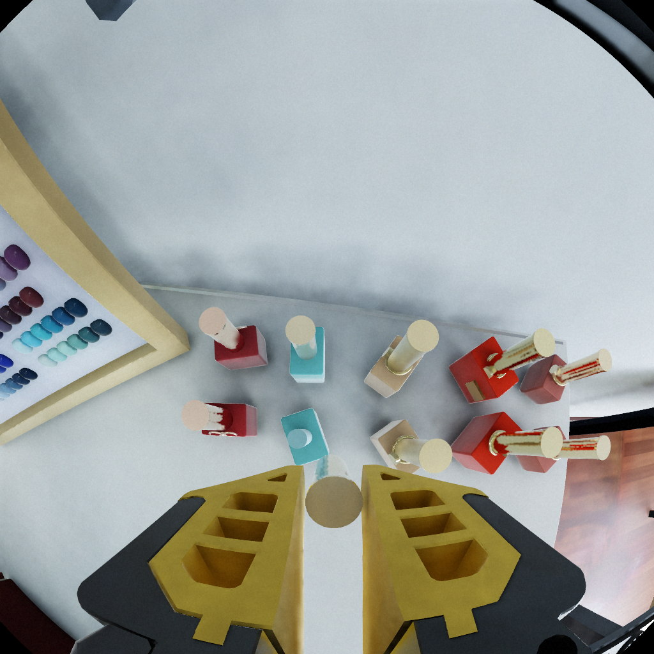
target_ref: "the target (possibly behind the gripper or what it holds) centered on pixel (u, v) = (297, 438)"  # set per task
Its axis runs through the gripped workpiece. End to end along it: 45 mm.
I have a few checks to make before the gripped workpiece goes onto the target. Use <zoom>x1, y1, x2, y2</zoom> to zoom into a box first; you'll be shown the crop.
<zoom>240, 360, 390, 510</zoom>
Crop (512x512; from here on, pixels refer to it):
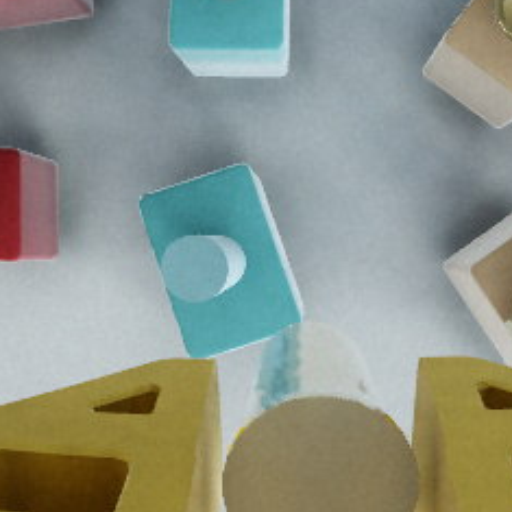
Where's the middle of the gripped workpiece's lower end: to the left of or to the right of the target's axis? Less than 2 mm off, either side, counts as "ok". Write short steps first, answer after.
Leading end at (311, 372), target at (194, 268)
Gap along the axis ≈ 18.8 mm
Pushed straight on, it lands at (310, 354)
Its miss has a component of 116.7 px to the right
Scale that way ≈ 7.45 px/mm
Offset = 116.7 / 7.45 = 15.7 mm
Answer: Right
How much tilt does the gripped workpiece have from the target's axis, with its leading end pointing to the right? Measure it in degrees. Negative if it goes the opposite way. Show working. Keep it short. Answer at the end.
Leading end at (311, 372)
30 mm back along its center line: (316, 437)
If it were straight, that would be at (311, 414)
The difference has a component of 5.0 px to the right
At about 11.42 px/mm, that's 5.0 / 11.42 = 0.4 mm
Its rear end leans asin(0.4 / 30) = 1° that way, so its leading end points to the left
Answer: -1
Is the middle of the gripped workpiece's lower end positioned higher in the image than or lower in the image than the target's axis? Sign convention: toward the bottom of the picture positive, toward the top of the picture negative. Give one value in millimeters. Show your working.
Leading end at (311, 372), target at (194, 268)
Gap along the axis ≈ 18.8 mm
Pushed straight on, it lands at (310, 354)
Its miss has a component of 84.8 px toward the bottom of the picture
Scale that way ≈ 7.24 px/mm
Offset = 84.8 / 7.24 = 11.7 mm
Answer: +11.7
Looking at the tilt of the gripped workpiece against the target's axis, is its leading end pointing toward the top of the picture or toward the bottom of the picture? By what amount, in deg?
4° up
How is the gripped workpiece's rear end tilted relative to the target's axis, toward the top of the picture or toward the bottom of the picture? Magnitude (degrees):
4° down
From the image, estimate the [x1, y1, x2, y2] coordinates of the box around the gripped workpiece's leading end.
[257, 321, 364, 422]
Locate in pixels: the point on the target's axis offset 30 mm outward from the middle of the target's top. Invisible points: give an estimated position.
(164, 276)
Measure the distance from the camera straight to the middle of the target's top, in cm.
14.3 cm
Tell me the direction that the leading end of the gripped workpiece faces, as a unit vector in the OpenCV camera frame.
[0.00, 0.26, 0.96]
